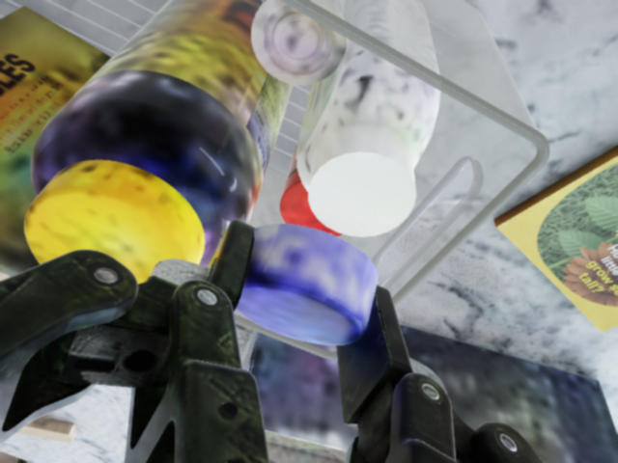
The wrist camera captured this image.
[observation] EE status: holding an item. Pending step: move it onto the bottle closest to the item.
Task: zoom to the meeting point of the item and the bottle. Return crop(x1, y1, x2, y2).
crop(170, 70, 510, 410)
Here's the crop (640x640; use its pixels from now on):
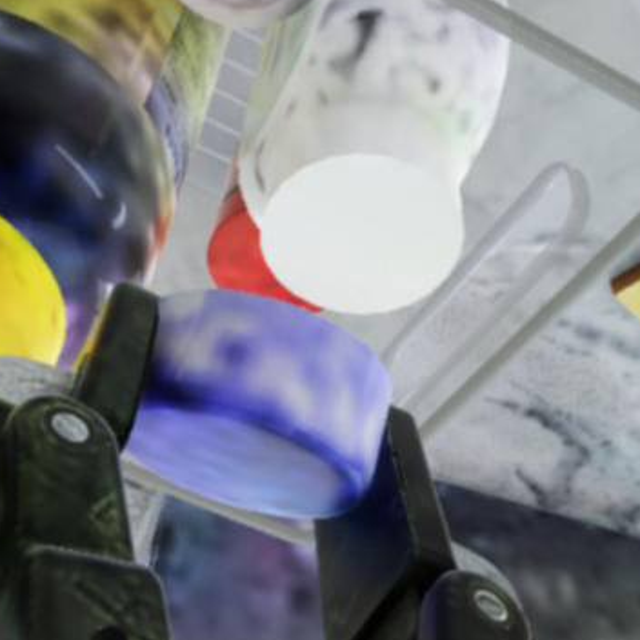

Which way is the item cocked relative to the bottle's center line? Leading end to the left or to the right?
right

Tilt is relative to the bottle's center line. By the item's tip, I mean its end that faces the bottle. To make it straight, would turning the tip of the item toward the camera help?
No

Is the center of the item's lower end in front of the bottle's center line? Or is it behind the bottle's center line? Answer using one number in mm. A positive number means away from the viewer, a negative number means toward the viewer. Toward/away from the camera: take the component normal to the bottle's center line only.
-1

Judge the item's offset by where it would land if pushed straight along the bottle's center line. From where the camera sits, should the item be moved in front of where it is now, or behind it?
behind
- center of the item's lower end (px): [264, 360]
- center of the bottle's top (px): [360, 240]
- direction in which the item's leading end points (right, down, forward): [0.28, -0.83, 0.48]
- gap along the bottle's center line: 33 mm
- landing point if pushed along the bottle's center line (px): [286, 227]
